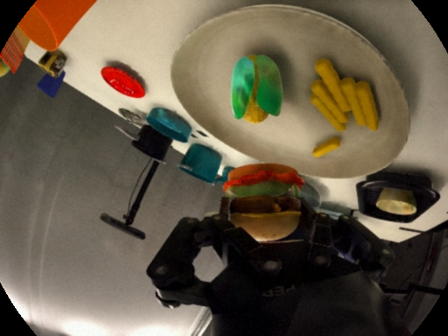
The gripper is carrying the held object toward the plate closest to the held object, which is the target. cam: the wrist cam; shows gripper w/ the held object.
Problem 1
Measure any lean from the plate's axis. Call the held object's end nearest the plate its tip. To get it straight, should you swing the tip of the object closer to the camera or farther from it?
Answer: closer

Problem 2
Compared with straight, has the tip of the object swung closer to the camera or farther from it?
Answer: farther

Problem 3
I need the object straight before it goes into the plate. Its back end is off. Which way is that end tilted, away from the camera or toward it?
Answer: Toward the camera.

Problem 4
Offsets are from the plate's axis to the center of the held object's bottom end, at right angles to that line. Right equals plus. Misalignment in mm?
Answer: -2.3 mm

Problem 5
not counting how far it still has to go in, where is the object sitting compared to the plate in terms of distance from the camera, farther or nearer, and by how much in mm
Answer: farther, 10.6 mm

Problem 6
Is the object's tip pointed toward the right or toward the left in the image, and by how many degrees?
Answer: Toward the left, 22°

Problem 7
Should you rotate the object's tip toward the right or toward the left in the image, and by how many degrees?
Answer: Toward the right, 22°
